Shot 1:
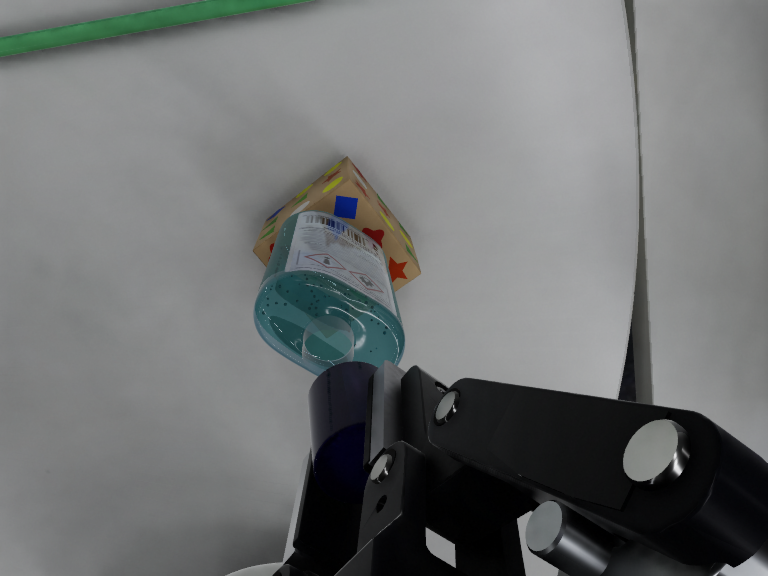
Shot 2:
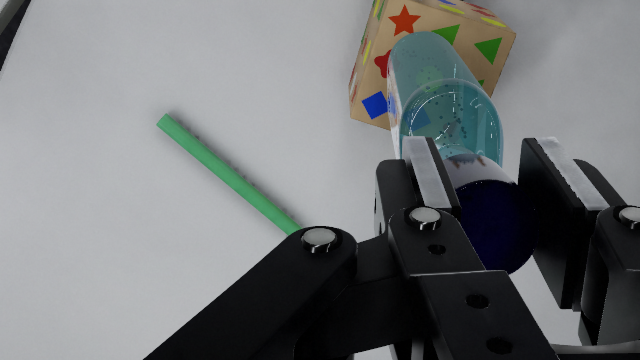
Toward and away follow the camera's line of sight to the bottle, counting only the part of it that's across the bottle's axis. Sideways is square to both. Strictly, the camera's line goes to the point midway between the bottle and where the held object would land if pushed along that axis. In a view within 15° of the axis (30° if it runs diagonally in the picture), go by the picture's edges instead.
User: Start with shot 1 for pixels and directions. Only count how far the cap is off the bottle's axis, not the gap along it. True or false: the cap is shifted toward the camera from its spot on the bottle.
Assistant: False
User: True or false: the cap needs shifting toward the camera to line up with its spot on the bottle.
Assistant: True
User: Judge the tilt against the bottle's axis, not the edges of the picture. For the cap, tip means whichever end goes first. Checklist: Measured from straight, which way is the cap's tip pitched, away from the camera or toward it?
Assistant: The tip is pitched 5° toward the camera.
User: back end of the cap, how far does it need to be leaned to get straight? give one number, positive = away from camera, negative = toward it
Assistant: -5°
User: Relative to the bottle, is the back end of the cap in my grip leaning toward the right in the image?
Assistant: Yes
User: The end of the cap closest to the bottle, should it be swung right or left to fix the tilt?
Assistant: It should be swung right.
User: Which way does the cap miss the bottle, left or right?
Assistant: right
